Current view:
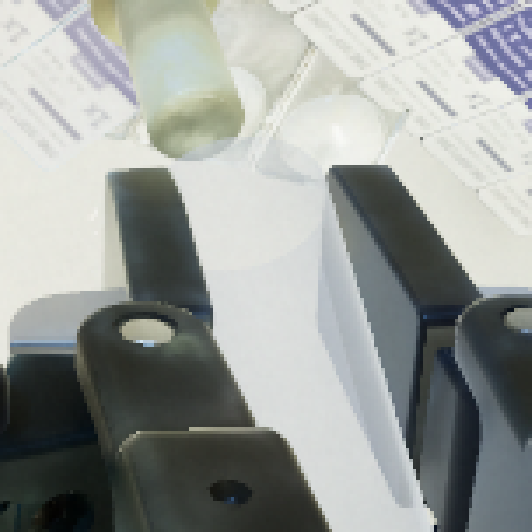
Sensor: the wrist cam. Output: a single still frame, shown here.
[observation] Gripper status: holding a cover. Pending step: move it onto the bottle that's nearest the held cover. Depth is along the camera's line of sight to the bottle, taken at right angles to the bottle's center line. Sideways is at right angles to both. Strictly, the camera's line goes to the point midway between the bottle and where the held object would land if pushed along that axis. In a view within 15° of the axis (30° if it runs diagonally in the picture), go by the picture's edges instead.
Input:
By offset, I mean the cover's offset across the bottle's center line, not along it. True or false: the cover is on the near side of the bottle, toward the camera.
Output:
False

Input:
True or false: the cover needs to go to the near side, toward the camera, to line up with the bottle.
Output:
True

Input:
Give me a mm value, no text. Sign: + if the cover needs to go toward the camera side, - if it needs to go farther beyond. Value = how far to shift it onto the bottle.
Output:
2

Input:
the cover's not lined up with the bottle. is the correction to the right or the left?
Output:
to the left

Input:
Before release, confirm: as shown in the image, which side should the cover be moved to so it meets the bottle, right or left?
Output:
Left

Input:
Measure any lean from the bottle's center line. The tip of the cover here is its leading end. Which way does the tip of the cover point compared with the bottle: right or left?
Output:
Right

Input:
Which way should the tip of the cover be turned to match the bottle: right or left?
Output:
Left
